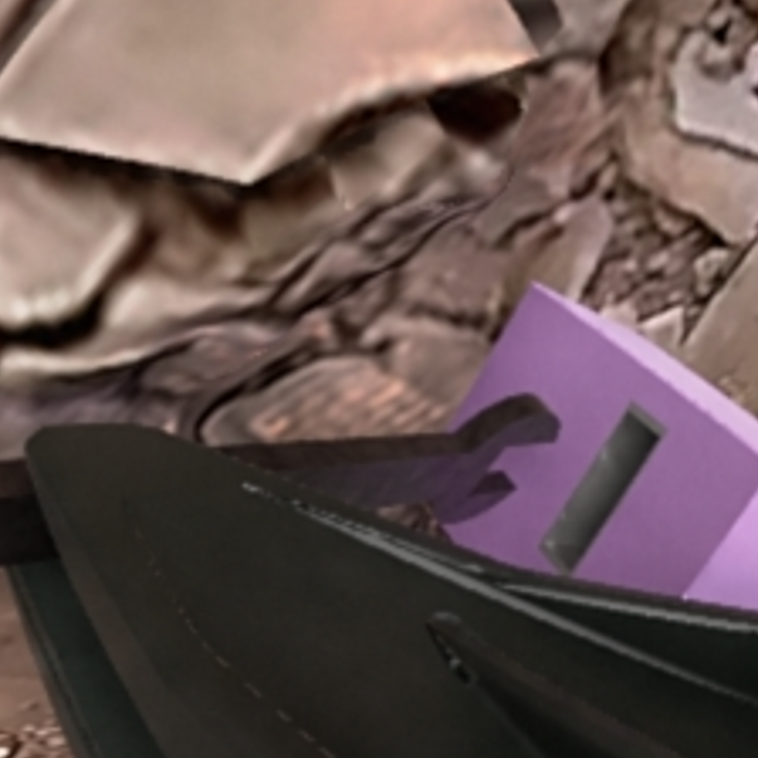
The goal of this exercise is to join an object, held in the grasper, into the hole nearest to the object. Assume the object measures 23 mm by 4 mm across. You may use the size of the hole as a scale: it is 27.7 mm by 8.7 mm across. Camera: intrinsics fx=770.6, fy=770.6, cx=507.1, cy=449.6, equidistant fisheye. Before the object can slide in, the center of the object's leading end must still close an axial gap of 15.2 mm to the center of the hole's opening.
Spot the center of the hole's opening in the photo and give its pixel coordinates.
(599, 492)
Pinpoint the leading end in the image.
(528, 456)
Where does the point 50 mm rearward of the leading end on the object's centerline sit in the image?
(272, 485)
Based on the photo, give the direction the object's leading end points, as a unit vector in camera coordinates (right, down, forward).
[0.56, -0.05, 0.83]
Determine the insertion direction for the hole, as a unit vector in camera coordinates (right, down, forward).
[0.71, 0.19, 0.68]
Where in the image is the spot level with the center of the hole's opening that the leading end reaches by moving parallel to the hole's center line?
(590, 473)
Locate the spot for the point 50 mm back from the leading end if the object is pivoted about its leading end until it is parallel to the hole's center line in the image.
(231, 375)
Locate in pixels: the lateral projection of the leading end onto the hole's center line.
(537, 476)
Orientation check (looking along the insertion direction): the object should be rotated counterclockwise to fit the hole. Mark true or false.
True
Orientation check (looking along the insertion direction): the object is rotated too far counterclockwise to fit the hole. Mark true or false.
False
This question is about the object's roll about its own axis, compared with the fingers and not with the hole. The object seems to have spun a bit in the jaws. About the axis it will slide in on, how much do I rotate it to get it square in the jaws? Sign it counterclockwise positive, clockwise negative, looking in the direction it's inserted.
4.9°
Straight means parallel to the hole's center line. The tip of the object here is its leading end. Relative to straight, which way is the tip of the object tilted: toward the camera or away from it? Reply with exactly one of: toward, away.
away
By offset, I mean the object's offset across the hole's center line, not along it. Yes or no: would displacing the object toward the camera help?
Yes
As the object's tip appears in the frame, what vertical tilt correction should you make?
Tip tilted down
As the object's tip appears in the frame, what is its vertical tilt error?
Tip tilted up
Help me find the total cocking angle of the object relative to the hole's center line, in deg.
18.8°
